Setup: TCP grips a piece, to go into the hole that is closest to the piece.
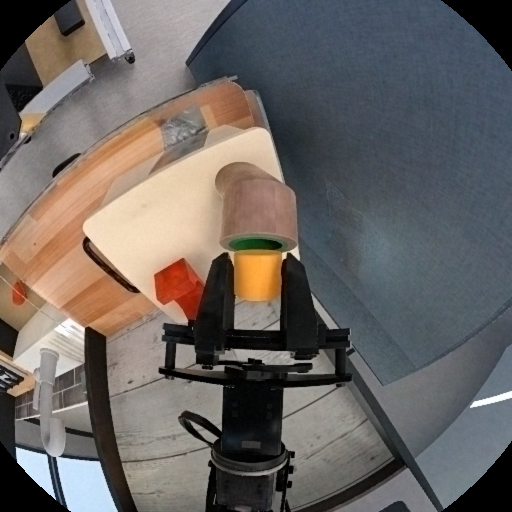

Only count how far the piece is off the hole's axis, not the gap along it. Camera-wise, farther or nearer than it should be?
Nearer
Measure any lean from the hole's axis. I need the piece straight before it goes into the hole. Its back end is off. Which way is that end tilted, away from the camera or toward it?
Away from the camera.
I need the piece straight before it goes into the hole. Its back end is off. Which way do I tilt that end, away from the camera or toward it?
Toward the camera.
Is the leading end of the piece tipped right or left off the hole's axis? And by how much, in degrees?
Left, 1°
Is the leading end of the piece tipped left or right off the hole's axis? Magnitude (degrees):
Left, 1°
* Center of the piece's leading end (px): (257, 251)
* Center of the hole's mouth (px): (258, 245)
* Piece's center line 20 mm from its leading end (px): (257, 285)
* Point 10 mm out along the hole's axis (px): (258, 262)
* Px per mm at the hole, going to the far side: 0.5
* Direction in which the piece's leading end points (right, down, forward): [0.00, -0.99, -0.14]
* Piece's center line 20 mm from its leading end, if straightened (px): (257, 287)
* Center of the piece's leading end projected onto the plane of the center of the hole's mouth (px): (258, 243)
